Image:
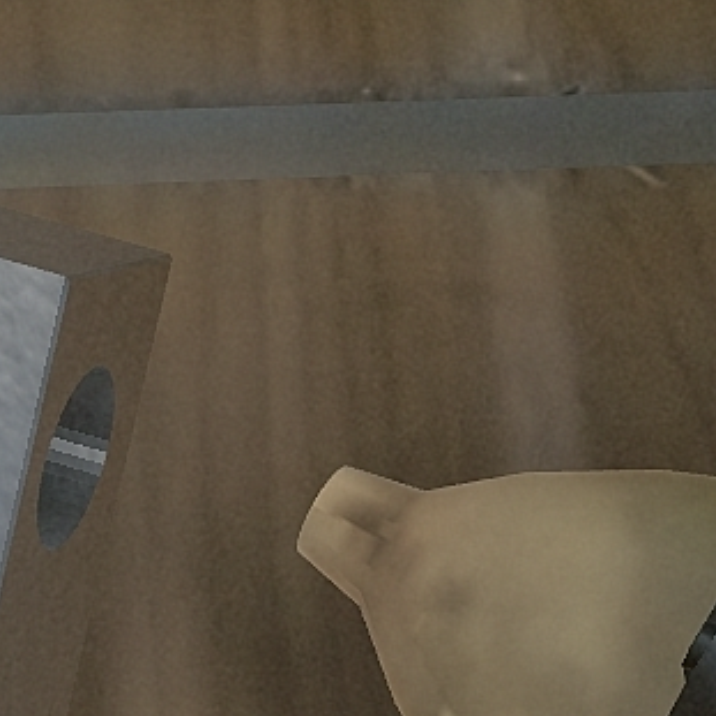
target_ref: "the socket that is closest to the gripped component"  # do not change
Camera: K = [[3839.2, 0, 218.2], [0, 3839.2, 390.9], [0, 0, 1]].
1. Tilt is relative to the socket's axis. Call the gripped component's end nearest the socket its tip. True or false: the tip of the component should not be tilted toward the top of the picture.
True
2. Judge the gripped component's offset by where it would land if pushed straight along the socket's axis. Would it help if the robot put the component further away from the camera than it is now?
No
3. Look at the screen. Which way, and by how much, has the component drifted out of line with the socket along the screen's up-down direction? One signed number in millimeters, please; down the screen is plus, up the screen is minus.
-3 mm
